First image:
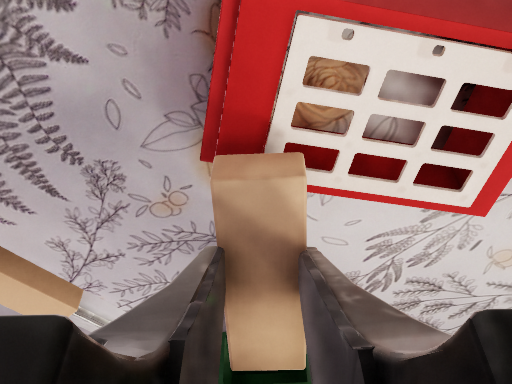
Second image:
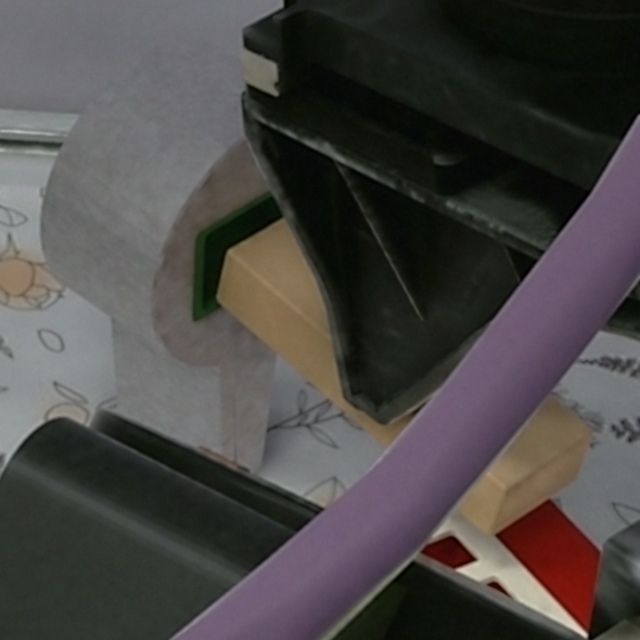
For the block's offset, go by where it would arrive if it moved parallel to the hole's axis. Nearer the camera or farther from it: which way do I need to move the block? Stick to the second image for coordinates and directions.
Farther from it.

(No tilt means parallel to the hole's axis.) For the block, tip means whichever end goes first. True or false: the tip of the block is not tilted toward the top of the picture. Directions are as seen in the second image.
False

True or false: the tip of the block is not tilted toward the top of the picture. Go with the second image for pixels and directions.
False

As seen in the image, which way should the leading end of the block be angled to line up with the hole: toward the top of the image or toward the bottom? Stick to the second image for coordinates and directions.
bottom

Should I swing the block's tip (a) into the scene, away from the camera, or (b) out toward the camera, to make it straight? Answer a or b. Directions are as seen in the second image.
a
